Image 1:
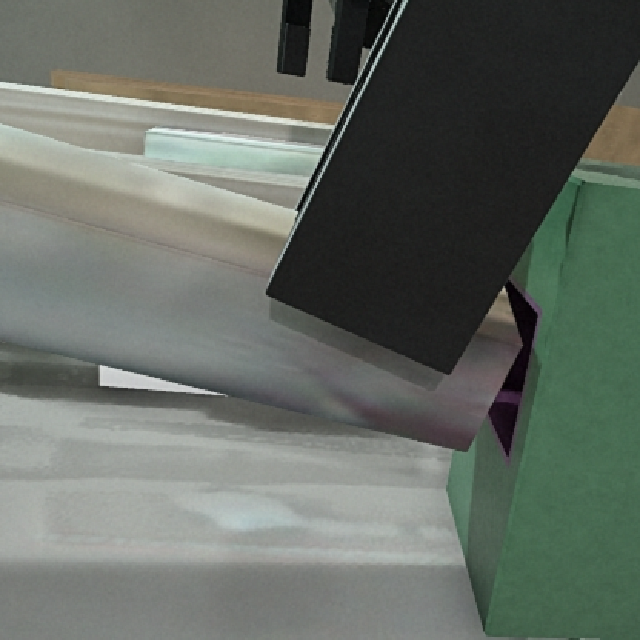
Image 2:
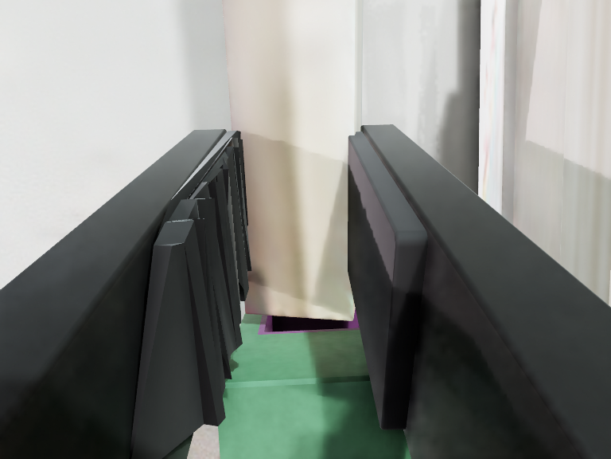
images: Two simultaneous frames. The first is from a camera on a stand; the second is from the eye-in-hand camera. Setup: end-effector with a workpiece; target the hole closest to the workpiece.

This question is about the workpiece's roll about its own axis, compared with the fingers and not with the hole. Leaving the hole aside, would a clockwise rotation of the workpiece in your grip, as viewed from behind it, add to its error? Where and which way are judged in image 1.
Yes

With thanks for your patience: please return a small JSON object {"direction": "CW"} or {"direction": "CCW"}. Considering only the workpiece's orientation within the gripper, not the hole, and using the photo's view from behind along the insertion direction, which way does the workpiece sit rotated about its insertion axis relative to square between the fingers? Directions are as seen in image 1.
{"direction": "CW"}

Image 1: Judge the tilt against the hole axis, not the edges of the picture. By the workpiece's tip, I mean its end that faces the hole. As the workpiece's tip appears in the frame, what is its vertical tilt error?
Tip tilted down

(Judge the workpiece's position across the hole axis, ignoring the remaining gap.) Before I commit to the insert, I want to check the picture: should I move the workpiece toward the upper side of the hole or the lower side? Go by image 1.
Move it toward the upper side in the picture.

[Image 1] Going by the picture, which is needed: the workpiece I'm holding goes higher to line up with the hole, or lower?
higher

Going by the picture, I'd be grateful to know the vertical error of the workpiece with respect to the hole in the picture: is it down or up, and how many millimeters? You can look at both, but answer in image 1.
Down, 0.7 mm

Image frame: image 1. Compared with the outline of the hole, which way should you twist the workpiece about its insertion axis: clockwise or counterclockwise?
Twist it counterclockwise.

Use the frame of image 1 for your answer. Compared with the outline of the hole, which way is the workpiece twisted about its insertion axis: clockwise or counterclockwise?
It's twisted clockwise.

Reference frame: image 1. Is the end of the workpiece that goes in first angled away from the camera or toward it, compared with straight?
away

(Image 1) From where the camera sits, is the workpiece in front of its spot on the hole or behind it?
in front
